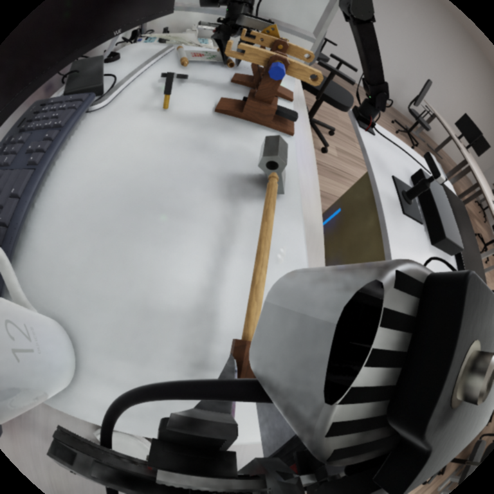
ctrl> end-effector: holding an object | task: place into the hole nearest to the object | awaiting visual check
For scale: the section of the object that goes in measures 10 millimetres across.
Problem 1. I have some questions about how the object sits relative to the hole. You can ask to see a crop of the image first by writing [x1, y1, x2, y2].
[230, 130, 330, 230]
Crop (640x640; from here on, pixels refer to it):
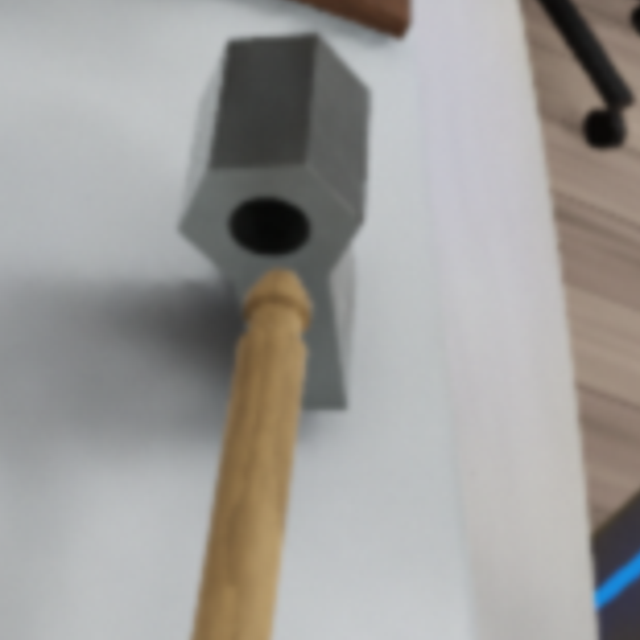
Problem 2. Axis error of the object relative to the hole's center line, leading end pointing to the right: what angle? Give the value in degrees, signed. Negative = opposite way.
1
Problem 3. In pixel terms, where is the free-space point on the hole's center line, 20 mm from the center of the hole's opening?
[258, 319]
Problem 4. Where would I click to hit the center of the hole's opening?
[269, 227]
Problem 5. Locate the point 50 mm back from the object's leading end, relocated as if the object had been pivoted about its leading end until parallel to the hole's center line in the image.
[250, 550]
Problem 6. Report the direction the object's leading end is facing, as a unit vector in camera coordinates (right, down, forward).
[0.17, -0.88, 0.44]
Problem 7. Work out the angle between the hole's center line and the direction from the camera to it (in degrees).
43°
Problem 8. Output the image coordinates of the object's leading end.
[281, 281]
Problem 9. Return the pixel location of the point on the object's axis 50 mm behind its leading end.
[244, 544]
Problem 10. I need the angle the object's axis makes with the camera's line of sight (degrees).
44°
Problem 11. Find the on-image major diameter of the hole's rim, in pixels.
83 px
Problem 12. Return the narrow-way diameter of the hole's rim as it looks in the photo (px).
58 px
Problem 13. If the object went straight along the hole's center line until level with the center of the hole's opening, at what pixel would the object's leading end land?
[285, 240]
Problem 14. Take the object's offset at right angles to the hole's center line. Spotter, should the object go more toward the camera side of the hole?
Yes
